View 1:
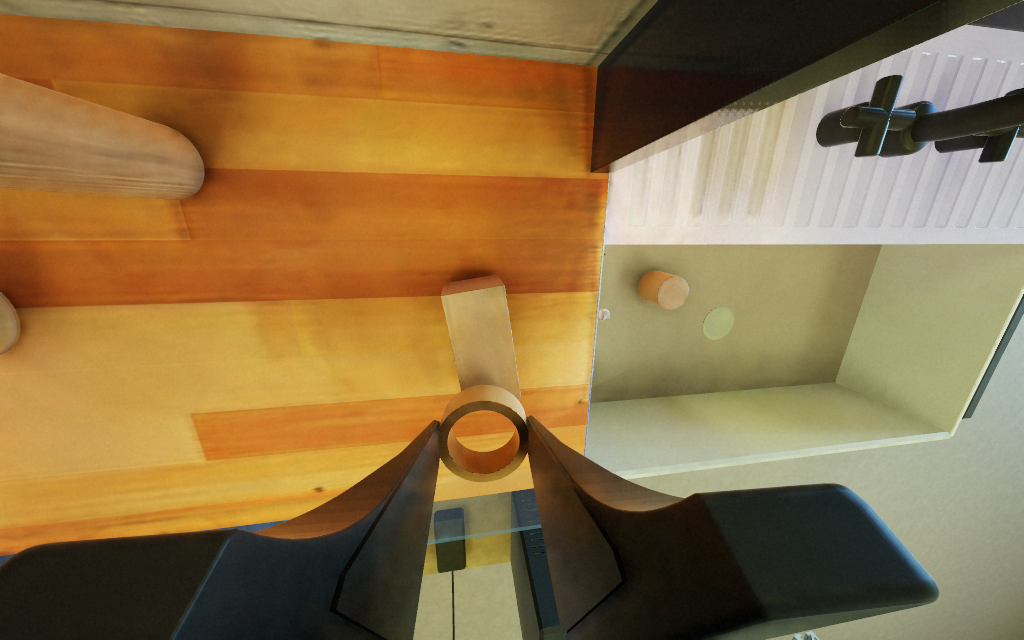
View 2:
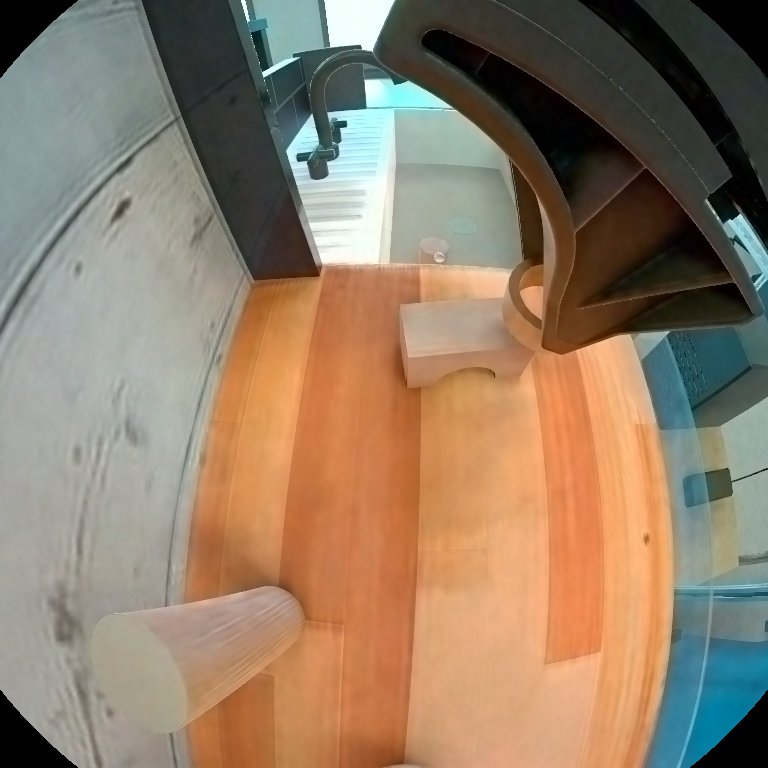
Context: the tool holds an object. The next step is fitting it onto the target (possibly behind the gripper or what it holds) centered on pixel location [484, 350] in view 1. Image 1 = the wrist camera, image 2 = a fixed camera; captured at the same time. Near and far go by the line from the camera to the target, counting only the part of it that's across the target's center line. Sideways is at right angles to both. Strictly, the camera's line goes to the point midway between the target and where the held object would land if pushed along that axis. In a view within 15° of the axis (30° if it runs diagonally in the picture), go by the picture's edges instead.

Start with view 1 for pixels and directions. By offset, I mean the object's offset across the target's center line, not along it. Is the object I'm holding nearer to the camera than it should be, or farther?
It's farther than it should be.
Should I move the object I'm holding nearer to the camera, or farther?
I should move it nearer.
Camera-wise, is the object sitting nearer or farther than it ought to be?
farther
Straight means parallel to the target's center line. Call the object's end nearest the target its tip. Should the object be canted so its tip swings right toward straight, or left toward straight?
Left
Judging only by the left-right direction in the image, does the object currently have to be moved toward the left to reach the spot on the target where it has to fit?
No
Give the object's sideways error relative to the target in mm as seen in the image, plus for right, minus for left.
-5 mm
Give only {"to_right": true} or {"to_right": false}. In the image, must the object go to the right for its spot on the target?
{"to_right": true}
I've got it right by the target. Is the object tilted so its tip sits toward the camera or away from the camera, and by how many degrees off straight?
Tip away from the camera, 4°
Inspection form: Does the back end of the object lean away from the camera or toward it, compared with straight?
The back end leans 4° toward the camera.
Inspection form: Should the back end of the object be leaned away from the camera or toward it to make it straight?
The back end should be leaned 4° away from the camera.
